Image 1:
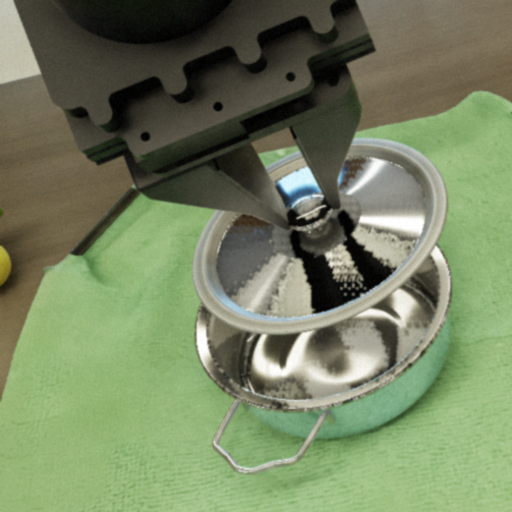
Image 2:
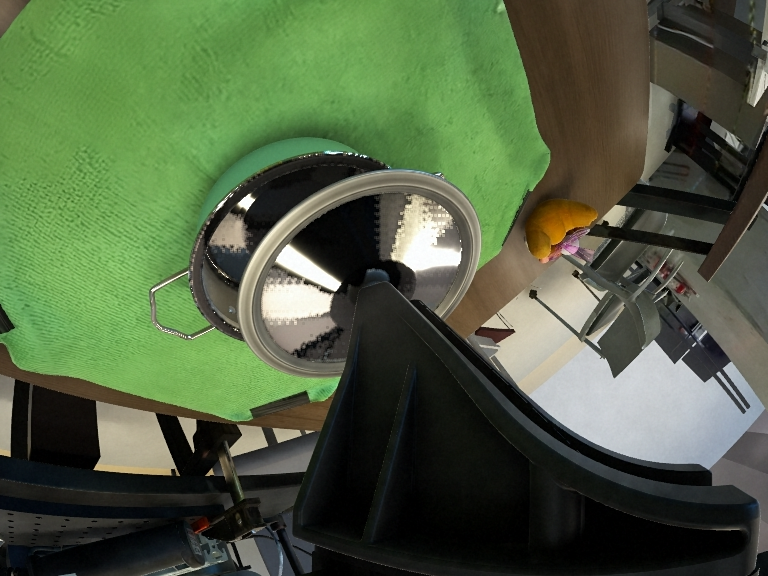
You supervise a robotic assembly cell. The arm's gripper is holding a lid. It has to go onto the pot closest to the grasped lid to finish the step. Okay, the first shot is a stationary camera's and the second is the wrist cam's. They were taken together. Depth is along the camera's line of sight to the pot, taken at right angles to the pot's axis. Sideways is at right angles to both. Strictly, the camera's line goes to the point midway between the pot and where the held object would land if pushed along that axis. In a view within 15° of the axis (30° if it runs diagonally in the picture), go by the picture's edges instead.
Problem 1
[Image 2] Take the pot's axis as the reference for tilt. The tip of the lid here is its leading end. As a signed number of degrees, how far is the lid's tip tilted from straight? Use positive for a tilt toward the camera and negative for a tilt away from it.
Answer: -5°

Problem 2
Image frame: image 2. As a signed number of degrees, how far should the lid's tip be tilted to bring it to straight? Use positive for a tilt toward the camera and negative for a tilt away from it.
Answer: +5°

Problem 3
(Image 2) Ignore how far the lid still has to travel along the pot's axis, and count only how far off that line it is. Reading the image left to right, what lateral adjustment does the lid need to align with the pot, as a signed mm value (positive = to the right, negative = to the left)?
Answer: -14.3 mm

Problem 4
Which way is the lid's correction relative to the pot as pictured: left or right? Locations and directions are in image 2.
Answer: Left

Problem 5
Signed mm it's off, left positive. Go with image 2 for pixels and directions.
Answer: -14.3 mm
